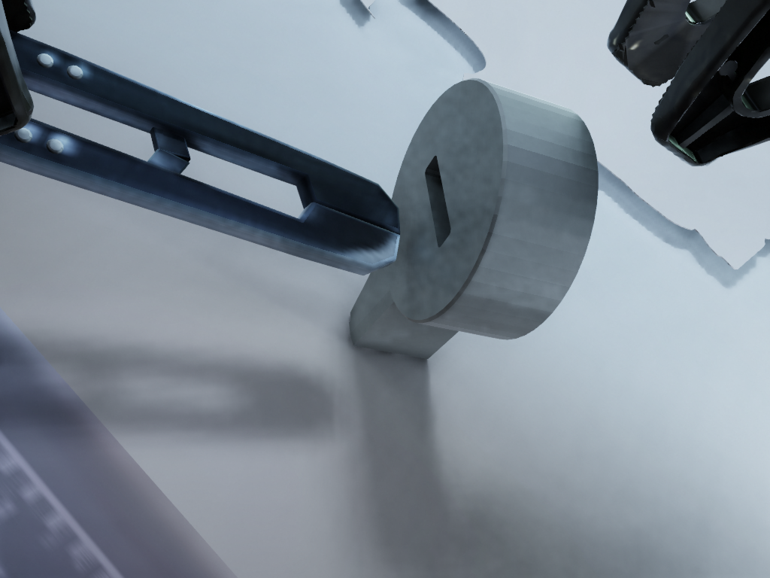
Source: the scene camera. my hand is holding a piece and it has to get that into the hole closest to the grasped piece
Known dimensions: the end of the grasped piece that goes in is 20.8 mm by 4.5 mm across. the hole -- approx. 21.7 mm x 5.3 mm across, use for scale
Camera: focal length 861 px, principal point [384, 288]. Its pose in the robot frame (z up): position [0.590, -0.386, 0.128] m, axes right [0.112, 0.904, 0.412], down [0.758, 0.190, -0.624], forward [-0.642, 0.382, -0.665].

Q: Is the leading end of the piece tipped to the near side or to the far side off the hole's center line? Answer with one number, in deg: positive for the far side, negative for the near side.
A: 5
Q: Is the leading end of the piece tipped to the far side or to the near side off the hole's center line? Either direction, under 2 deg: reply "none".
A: Far side
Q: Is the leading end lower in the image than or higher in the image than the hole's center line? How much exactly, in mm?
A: Lower, 9.5 mm
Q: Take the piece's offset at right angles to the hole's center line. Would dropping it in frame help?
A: No
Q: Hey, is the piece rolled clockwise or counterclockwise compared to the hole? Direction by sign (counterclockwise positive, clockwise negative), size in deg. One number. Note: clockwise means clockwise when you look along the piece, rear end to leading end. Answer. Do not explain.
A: -15
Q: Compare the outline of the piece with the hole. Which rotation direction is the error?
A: Clockwise
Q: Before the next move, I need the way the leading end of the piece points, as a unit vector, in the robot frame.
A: [0.00, 0.99, -0.14]
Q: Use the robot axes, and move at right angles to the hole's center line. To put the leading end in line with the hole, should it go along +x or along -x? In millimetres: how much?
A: -x, 0.1 mm
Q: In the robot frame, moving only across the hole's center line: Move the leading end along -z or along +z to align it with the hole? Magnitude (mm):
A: +z, 12.4 mm
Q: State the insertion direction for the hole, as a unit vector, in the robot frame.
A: [0.00, 1.00, 0.00]
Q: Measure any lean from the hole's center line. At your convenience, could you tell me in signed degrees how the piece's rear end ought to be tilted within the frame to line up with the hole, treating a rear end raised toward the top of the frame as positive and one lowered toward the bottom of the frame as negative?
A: -6°
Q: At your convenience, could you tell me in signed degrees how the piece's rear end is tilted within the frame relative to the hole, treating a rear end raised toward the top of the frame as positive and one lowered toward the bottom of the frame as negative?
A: +6°
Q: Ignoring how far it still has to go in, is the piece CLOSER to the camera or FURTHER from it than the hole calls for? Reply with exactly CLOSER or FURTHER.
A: FURTHER
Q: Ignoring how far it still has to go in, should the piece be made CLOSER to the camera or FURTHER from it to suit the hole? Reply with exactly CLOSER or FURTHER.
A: CLOSER
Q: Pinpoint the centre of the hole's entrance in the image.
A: [437, 200]
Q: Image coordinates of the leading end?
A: [395, 238]
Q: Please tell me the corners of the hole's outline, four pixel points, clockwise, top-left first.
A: [436, 153], [451, 231], [438, 249], [424, 171]
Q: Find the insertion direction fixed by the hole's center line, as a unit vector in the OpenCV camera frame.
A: [0.90, 0.19, 0.38]
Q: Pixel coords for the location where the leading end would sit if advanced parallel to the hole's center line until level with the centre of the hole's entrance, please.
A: [410, 241]
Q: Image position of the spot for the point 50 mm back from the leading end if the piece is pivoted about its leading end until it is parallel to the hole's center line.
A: [152, 180]
